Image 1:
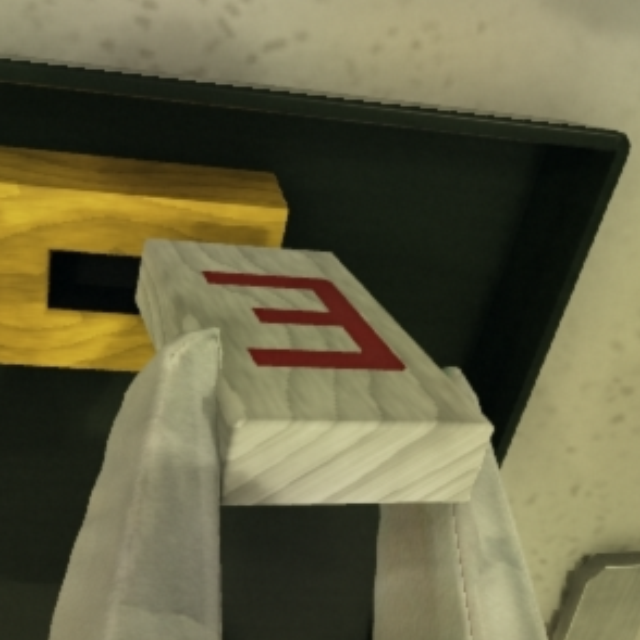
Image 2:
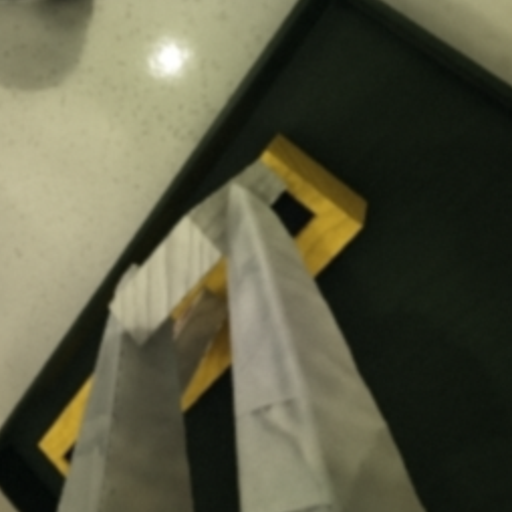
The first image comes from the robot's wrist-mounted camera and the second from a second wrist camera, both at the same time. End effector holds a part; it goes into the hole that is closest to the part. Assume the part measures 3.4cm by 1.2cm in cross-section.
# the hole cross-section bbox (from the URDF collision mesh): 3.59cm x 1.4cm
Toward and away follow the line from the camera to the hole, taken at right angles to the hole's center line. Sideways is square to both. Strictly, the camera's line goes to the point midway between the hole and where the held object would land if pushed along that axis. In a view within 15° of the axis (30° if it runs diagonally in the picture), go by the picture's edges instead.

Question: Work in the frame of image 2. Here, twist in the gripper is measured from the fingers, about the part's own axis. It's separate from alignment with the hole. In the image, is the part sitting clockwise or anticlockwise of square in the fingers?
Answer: anticlockwise
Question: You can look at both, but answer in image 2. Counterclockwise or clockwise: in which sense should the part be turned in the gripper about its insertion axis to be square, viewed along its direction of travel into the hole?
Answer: Clockwise
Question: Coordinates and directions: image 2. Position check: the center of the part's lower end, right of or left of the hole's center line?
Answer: Left
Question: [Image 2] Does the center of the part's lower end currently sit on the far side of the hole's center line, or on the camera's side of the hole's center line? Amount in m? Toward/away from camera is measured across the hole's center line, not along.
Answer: 0.016 m to the camera's side
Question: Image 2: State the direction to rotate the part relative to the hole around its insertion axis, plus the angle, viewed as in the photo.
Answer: counterclockwise, 2.8°
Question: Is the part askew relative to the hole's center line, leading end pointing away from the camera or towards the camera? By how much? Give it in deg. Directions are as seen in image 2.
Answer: 8.5° away
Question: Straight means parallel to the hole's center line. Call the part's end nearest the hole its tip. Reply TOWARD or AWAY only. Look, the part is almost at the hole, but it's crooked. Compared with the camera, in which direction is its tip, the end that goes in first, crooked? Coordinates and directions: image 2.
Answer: AWAY
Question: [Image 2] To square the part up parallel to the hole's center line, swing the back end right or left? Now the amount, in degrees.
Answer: 5.2° right
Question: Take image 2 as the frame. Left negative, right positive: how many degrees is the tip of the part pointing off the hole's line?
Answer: 5.2°
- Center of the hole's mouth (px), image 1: [140, 289]
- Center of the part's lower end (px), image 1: [235, 275]
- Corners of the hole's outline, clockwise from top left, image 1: [48, 249], [237, 265], [226, 326], [44, 313]
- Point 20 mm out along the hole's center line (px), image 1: [144, 346]
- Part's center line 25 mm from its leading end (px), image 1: [280, 344]
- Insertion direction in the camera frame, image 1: [-0.10, -0.52, 0.85]
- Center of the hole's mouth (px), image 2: [272, 234]
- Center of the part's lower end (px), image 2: [242, 206]
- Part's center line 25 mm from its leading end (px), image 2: [213, 234]
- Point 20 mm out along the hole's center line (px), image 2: [255, 267]
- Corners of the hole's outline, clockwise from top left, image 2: [283, 188], [317, 216], [261, 278], [231, 251]
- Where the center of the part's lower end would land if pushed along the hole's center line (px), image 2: [259, 181]
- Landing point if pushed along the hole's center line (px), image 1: [223, 226]
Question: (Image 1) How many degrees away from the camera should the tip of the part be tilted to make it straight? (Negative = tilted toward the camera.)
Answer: -4.1°
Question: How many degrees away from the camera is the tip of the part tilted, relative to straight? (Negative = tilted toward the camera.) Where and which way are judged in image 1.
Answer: 4.1°
